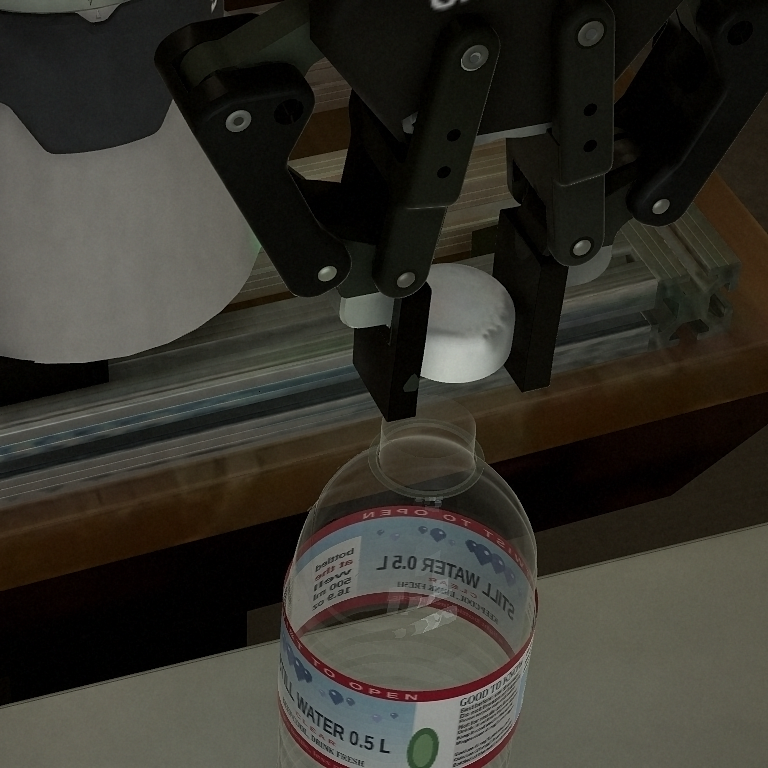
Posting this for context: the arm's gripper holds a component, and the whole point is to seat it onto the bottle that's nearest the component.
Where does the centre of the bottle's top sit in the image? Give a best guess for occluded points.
(428, 425)
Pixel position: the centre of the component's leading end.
(448, 339)
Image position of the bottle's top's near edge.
(426, 458)
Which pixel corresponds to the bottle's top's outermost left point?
(380, 421)
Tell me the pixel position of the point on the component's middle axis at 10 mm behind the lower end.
(453, 307)
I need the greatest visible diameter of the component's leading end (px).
126 px
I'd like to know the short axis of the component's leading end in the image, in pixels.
88 px
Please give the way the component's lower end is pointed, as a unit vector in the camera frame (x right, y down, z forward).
[-0.09, 0.69, 0.72]
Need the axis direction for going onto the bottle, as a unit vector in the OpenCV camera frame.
[-0.05, 0.75, 0.66]
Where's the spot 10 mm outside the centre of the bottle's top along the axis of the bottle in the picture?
(431, 393)
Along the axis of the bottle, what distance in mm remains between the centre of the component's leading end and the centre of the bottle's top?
31 mm
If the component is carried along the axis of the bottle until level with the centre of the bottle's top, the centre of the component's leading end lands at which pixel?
(440, 440)
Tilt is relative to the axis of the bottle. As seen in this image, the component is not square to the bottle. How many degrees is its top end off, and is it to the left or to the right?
3 degrees, to the right
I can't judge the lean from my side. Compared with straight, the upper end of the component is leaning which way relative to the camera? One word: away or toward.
toward
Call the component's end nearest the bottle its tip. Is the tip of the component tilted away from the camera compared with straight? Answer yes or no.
yes
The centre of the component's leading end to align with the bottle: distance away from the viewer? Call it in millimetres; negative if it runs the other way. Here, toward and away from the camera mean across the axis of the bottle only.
5
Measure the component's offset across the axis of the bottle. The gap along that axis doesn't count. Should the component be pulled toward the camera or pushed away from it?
pushed
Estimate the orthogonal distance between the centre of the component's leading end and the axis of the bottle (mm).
6 mm
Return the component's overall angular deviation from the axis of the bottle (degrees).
6°
